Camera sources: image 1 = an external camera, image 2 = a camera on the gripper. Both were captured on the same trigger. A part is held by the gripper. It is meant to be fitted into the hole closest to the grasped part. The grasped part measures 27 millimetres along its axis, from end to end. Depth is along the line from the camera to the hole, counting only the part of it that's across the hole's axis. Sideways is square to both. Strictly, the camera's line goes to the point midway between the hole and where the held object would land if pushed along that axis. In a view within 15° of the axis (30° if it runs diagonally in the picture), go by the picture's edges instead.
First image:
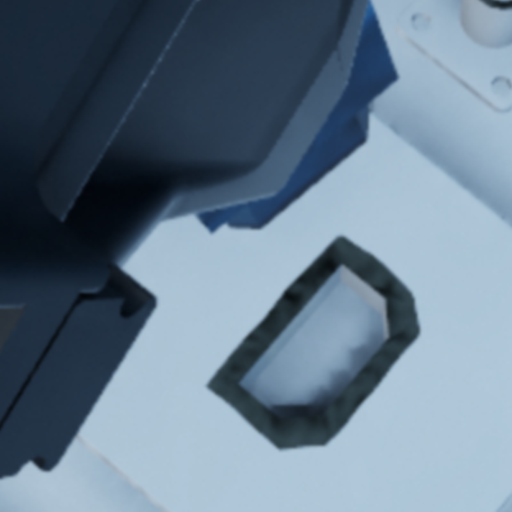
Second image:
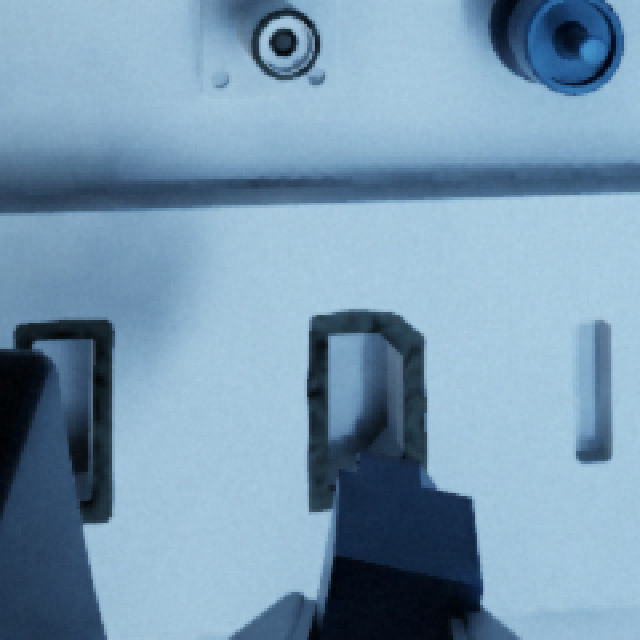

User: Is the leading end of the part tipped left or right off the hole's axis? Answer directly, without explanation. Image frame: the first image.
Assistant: Right

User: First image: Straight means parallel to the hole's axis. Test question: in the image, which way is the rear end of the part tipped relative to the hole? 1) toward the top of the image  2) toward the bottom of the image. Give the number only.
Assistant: 1

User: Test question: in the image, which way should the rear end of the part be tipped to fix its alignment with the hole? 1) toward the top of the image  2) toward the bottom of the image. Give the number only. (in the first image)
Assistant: 2

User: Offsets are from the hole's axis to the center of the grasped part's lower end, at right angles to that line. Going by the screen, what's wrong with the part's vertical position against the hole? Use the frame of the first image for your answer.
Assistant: It's high

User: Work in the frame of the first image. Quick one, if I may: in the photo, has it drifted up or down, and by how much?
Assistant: Up, 9 mm
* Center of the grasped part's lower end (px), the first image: (287, 155)
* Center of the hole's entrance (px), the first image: (322, 348)
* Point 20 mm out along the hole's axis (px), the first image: (323, 313)
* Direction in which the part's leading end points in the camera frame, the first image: [0.13, 0.35, 0.93]
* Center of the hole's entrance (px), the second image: (367, 410)
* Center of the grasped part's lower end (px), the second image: (385, 547)
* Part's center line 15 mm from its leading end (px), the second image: (385, 629)
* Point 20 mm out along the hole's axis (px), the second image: (404, 474)
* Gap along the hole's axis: 49 mm
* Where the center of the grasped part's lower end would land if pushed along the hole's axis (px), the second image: (300, 373)
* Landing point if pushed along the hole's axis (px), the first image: (292, 270)
